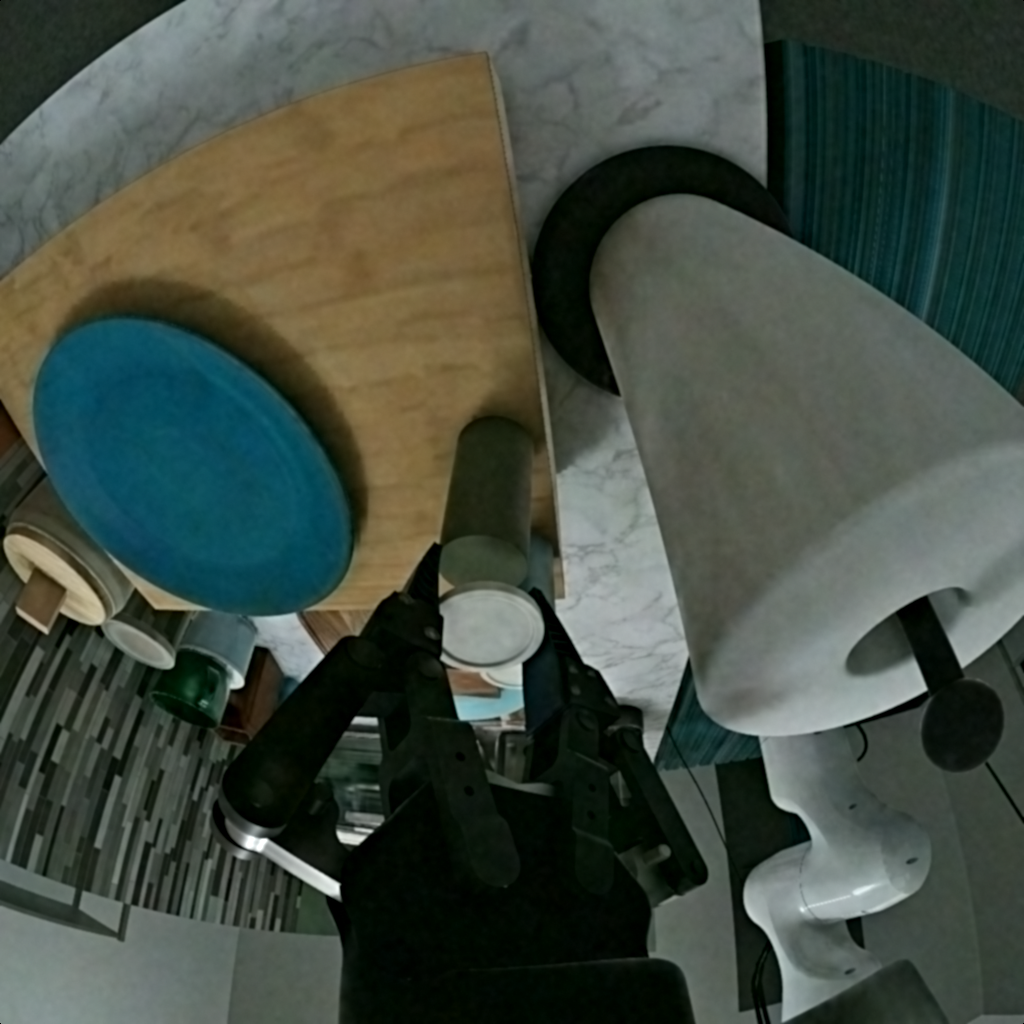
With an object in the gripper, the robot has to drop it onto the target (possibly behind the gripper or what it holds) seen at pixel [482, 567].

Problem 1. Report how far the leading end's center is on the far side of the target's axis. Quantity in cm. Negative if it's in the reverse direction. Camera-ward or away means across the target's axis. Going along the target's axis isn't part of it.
-0.64

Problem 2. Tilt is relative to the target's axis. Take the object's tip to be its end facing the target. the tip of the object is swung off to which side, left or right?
left

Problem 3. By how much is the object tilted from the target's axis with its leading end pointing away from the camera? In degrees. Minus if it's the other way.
13.3

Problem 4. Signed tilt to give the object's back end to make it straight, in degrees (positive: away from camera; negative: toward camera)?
+13.3°

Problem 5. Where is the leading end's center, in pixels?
(484, 624)

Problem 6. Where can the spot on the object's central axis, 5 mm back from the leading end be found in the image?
(484, 634)

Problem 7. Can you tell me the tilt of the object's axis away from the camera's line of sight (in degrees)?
43.5°

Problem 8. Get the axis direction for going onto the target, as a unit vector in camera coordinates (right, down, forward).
[0.03, -0.69, 0.73]

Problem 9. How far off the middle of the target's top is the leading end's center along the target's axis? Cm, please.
3.25 cm

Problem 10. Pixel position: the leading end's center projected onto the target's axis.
(476, 633)

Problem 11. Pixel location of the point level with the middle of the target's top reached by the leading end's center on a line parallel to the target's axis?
(489, 557)

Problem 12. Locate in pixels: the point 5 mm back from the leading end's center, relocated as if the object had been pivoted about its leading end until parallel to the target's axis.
(483, 636)
